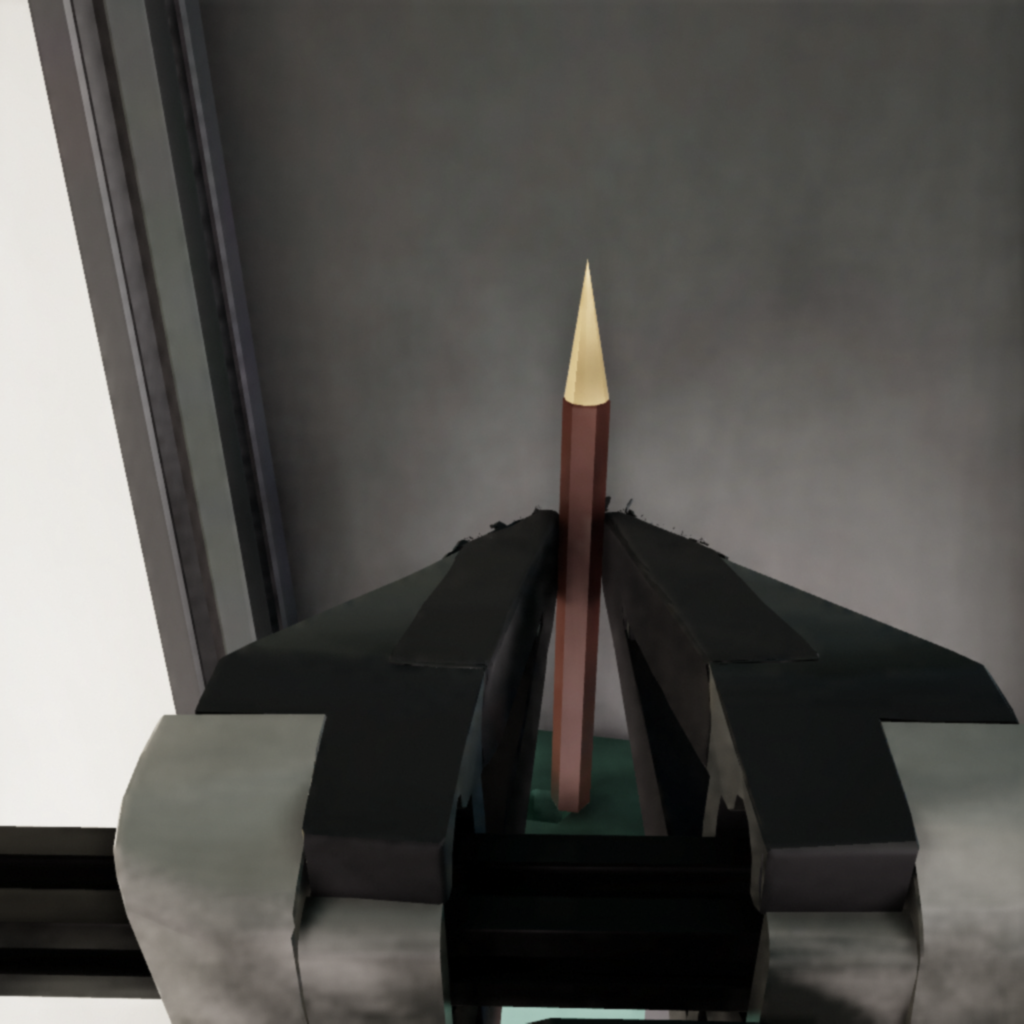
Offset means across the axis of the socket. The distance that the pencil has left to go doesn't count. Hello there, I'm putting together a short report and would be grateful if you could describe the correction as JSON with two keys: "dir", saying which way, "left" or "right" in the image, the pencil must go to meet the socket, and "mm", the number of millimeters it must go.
{"dir": "left", "mm": 4}
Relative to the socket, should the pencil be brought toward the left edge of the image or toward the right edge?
It should be brought toward the left edge.
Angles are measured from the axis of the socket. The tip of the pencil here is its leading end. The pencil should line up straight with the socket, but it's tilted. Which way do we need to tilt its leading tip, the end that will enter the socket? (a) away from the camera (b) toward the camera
b
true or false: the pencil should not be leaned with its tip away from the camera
true
